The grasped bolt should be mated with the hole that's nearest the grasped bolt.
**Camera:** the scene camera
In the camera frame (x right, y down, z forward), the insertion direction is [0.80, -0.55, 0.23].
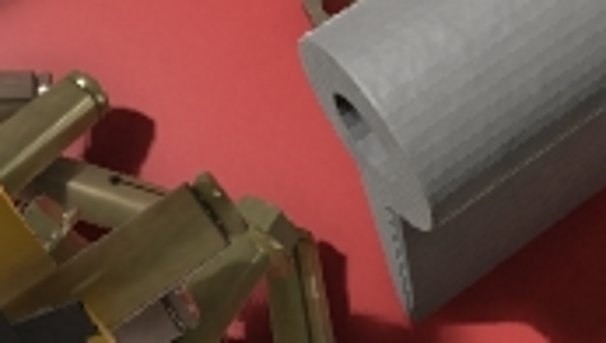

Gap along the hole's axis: 20 mm
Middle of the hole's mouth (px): (363, 136)
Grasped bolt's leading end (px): (229, 199)
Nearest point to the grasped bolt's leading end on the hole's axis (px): (243, 217)
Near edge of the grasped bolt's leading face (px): (230, 198)

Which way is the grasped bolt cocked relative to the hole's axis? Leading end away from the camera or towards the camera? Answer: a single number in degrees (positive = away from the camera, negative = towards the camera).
-1

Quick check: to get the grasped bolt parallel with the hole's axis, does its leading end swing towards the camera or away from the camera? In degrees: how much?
Away, 1°

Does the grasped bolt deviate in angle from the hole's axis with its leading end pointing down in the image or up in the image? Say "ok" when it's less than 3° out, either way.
ok

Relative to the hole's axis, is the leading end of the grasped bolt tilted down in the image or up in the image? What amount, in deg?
Up, 1°

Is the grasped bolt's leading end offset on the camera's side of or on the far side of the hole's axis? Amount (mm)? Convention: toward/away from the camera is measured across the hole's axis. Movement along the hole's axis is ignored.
Hard to tell from this view: somewhere between 1 mm to the far side and 12 mm to the far side. I'd look again from closer, or from another side.
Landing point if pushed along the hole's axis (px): (347, 121)
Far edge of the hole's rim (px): (354, 142)
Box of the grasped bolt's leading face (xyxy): [207, 168, 251, 230]
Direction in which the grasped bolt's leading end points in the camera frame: [0.80, -0.57, 0.21]
